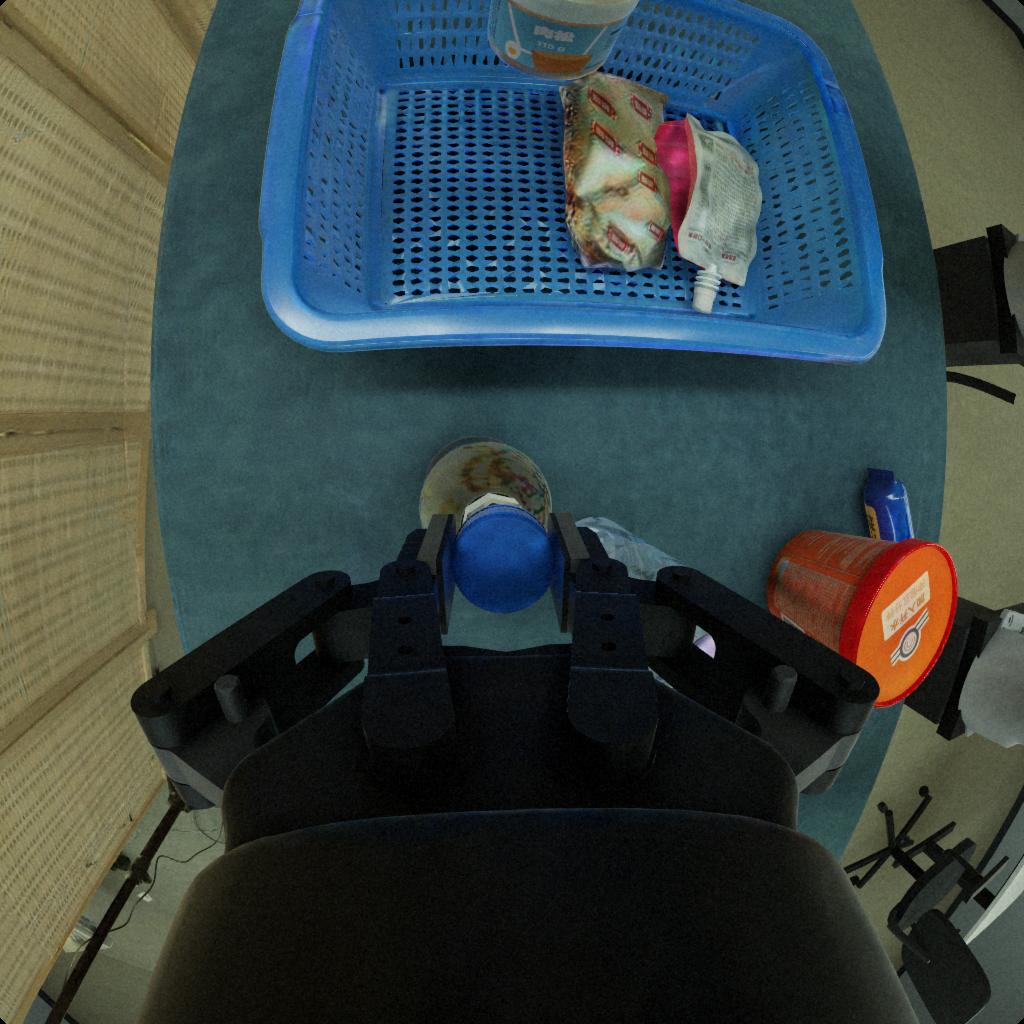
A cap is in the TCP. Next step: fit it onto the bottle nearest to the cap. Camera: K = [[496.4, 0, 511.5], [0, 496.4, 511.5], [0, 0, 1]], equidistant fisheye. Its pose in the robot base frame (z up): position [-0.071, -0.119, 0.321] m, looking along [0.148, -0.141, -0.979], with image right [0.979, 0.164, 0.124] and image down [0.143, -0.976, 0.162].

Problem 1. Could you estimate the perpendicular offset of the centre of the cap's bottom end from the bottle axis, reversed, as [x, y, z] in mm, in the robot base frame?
[-0.5, 2.8, 0.0]
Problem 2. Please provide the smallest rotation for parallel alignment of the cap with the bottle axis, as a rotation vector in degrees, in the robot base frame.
[2, 5, 0]
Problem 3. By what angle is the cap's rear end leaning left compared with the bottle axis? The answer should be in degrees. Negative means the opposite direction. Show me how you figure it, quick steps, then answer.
Leading end at (502, 552)
10 mm back along its center line: (502, 559)
If it were straight, that would be at (505, 560)
The difference has a component of 2.8 px left
At about 3.37 px/mm, that's 2.8 / 3.37 = 0.8 mm
Its rear end leans asin(0.8 / 10) = 5° that way, so its leading end points right
=> 5
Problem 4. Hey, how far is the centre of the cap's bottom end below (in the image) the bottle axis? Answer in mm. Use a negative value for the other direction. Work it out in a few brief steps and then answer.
Leading end at (502, 552), bottle at (497, 534)
Gap along the axis ≈ 13.3 mm
Pushed straight on, it lands at (497, 543)
Its miss has a component of 8.2 px down in the image
Scale that way ≈ 2.87 px/mm
Offset = 8.2 / 2.87 = 2.9 mm
=> 2.9
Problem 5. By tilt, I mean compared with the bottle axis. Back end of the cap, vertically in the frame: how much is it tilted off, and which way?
3°, up
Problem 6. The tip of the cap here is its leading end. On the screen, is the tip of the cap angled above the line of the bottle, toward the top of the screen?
No
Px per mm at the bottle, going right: 2.9
